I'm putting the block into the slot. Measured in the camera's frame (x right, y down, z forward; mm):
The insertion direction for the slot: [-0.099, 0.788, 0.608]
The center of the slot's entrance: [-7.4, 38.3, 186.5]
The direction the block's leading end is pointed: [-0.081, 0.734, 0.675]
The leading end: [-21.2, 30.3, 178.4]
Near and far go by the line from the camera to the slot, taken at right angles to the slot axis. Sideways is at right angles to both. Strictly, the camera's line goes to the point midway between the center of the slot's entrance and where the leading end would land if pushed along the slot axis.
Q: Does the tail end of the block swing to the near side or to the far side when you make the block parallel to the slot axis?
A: far side
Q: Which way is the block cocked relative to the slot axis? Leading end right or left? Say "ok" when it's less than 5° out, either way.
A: ok
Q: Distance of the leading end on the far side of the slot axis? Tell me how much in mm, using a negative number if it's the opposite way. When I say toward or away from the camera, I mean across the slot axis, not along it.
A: -1.4
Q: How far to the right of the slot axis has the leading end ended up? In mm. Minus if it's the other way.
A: -14.8
